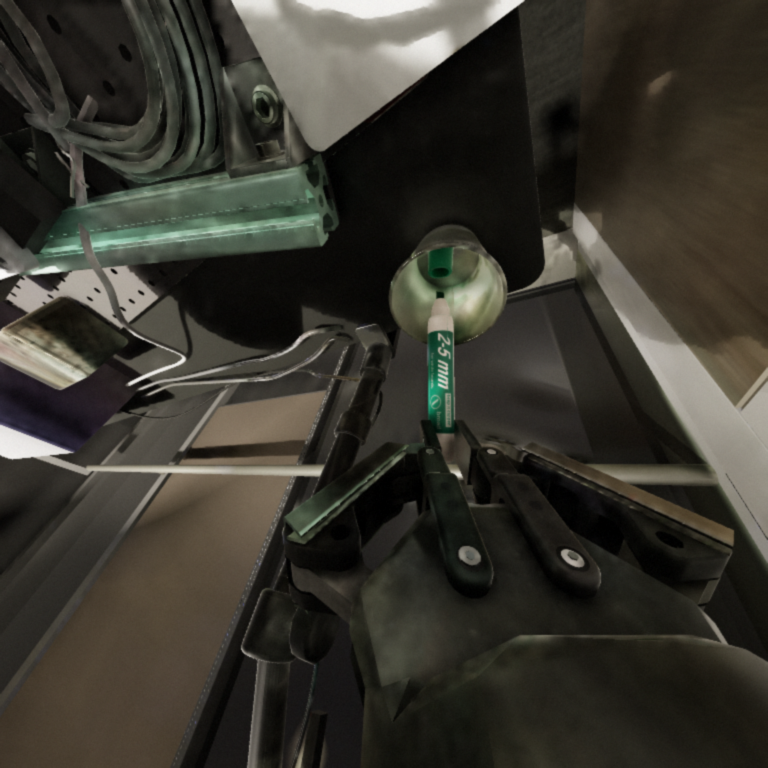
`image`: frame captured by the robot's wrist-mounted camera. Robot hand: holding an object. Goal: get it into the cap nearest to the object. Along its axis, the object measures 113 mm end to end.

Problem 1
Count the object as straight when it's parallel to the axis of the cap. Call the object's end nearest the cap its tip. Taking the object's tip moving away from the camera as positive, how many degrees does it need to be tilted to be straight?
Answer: -2°

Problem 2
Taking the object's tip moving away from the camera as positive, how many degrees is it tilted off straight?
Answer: 2°

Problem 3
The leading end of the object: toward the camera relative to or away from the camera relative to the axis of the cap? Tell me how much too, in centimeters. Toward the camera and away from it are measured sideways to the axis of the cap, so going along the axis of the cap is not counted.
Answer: Toward, 0.02 cm
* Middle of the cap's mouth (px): (439, 272)
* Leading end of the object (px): (439, 291)
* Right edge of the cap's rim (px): (449, 271)
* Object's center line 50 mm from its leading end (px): (439, 362)
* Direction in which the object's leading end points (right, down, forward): [0.02, -0.99, 0.14]
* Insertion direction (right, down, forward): [0.04, -0.99, 0.11]

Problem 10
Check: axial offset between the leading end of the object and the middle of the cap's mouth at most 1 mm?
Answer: No
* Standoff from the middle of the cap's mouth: 1.38 cm
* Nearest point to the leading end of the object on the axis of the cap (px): (439, 291)
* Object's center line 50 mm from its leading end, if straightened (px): (438, 363)
